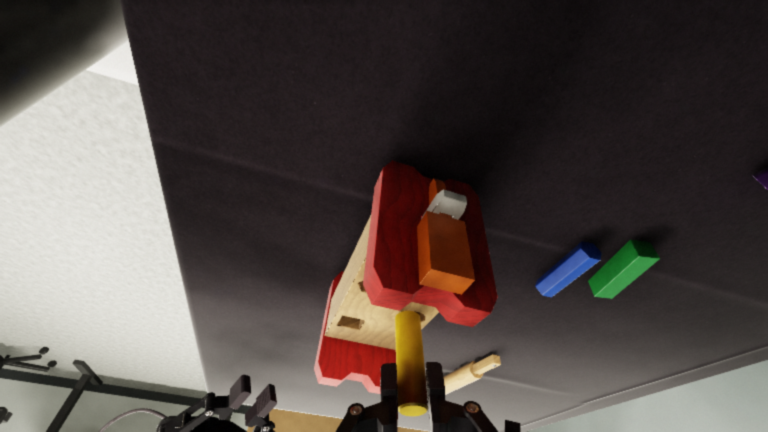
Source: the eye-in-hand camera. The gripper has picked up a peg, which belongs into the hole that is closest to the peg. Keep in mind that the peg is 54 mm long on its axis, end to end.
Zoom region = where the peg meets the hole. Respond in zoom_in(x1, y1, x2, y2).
zoom_in(330, 282, 480, 432)
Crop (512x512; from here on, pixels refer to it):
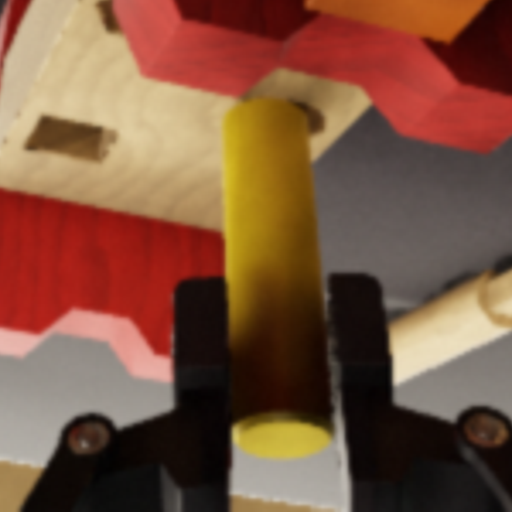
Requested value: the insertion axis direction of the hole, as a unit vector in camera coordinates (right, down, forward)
[0.06, -0.73, 0.68]
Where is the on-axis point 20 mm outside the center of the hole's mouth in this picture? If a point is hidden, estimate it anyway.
(281, 229)
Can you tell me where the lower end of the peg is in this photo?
(264, 118)
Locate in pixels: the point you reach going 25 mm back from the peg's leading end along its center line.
(272, 250)
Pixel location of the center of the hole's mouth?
(282, 121)
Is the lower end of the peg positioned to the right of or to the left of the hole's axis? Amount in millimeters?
3 mm left
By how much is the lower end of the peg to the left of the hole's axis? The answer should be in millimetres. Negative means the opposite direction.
3
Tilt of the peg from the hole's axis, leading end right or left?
left
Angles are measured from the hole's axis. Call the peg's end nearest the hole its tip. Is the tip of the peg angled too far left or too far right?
Too far left
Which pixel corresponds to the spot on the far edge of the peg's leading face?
(264, 142)
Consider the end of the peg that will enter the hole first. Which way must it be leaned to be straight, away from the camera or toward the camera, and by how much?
Toward the camera, 7°
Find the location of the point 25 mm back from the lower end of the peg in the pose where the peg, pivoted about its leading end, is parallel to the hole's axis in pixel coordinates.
(262, 258)
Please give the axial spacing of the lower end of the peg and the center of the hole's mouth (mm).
2
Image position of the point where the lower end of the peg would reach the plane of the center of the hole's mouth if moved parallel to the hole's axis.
(264, 111)
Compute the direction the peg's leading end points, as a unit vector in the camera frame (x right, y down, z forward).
[0.00, -0.64, 0.77]
